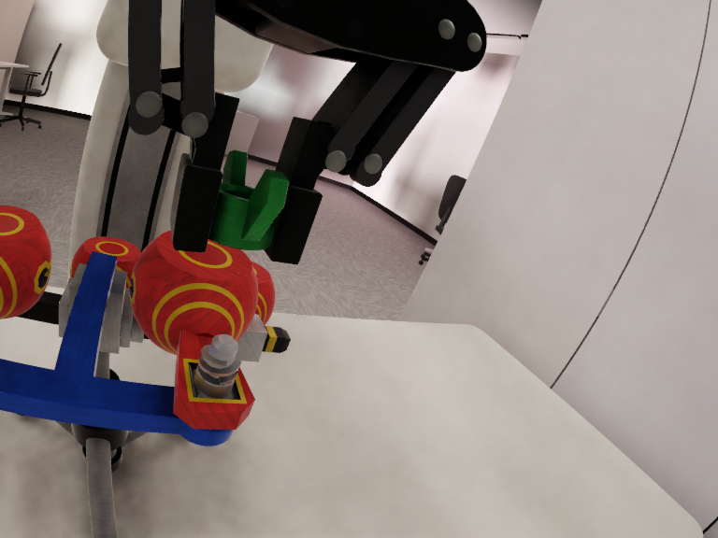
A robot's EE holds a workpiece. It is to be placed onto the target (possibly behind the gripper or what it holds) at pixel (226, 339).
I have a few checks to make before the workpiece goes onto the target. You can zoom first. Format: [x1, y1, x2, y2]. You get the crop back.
[50, 50, 370, 370]
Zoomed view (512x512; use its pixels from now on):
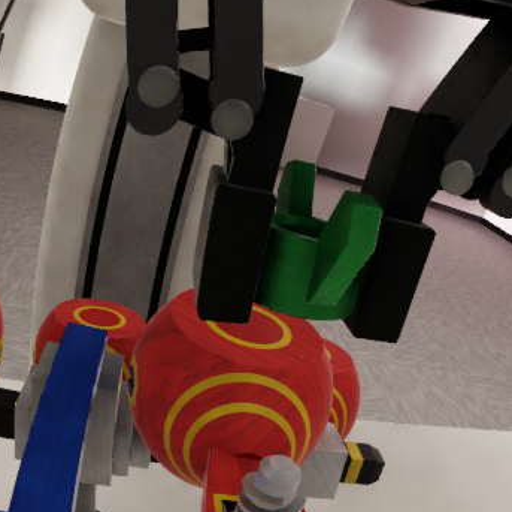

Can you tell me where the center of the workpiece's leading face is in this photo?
[296, 298]

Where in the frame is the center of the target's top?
[282, 462]

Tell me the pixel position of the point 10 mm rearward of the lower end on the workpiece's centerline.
[312, 234]

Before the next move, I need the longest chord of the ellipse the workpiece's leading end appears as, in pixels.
119

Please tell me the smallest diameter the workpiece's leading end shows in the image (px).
37

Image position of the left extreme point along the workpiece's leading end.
[239, 284]

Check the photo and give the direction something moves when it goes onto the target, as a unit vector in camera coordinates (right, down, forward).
[-0.39, 0.87, 0.31]

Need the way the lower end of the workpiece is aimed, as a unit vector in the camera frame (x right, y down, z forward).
[-0.32, 0.90, 0.30]

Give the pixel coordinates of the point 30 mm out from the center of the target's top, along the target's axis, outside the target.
[334, 287]

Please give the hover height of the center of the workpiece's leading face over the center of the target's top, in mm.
24.5

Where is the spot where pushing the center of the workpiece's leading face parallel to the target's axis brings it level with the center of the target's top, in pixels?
[259, 433]

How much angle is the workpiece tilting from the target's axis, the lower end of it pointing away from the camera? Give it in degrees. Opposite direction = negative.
-1.9

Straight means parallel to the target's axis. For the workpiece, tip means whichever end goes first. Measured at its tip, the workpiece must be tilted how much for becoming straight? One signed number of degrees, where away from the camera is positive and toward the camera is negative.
+1.9°

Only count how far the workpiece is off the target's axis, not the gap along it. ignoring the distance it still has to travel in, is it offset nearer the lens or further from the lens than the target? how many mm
further from the lens, 6.4 mm

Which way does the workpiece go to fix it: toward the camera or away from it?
Toward the camera, 6.4 mm.

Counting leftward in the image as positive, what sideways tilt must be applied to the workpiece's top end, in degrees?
-3.6°

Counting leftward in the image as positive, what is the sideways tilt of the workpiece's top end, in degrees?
3.6°

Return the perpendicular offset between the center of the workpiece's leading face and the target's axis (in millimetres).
8.0
